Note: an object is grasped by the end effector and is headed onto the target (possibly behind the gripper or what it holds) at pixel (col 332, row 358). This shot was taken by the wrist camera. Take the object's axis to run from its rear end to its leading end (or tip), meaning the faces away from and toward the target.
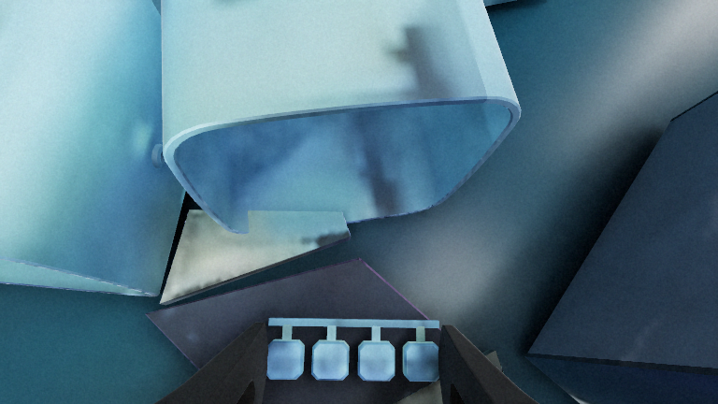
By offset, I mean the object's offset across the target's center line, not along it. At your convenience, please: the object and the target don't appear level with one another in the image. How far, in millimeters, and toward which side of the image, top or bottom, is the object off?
Toward the top, 3 mm
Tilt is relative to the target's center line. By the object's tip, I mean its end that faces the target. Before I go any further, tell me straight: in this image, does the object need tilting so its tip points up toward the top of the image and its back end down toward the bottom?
No
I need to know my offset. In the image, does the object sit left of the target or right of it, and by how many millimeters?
Right of it, 6 mm
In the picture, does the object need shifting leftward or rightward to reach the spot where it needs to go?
It needs shifting leftward.
